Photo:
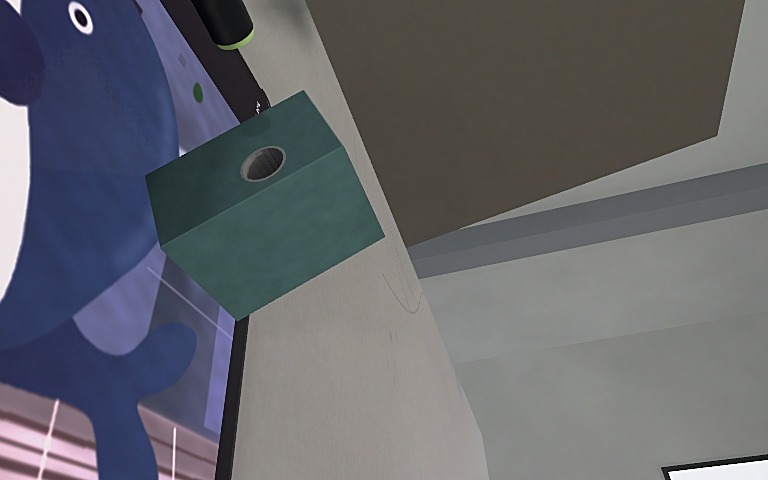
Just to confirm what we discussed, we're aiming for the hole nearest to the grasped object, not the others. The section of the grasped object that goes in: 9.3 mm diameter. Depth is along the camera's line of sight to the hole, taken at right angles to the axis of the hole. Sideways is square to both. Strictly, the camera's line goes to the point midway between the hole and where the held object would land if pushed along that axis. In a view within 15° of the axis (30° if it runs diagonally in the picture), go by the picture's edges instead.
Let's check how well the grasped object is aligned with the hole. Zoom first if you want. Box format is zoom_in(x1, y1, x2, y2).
zoom_in(180, 10, 430, 260)
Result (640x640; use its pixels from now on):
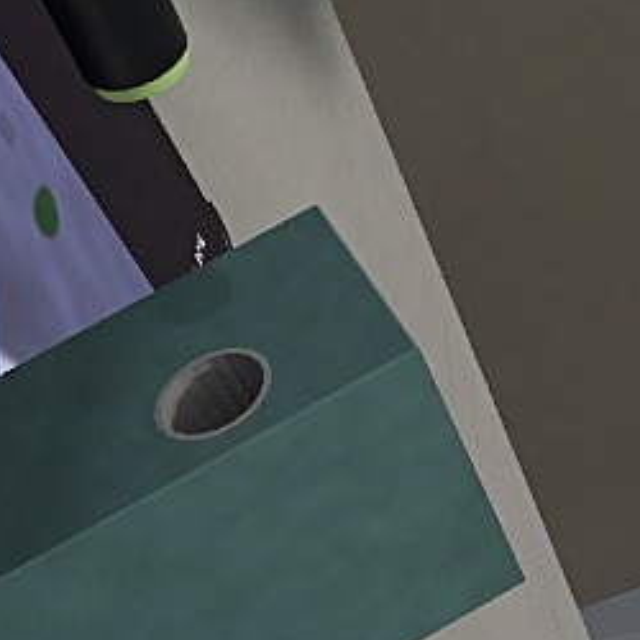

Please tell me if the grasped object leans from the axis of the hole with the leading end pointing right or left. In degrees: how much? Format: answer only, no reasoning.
left, 2.3°

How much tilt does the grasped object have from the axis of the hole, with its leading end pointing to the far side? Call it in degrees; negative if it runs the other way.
+5.8

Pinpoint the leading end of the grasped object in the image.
(142, 69)

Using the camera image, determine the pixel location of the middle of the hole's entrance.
(212, 392)

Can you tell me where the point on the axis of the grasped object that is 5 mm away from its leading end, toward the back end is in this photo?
(115, 17)

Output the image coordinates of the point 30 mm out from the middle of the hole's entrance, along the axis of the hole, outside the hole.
(58, 155)

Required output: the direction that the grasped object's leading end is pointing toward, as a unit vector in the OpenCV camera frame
[0.19, 0.54, 0.82]

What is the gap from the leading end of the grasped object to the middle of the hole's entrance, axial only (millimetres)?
34.6 mm

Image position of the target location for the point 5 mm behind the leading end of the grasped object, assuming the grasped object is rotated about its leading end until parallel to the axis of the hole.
(111, 15)

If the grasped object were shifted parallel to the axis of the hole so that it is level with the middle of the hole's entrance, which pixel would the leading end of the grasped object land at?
(305, 363)

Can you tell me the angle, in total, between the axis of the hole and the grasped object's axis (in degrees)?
6.2°
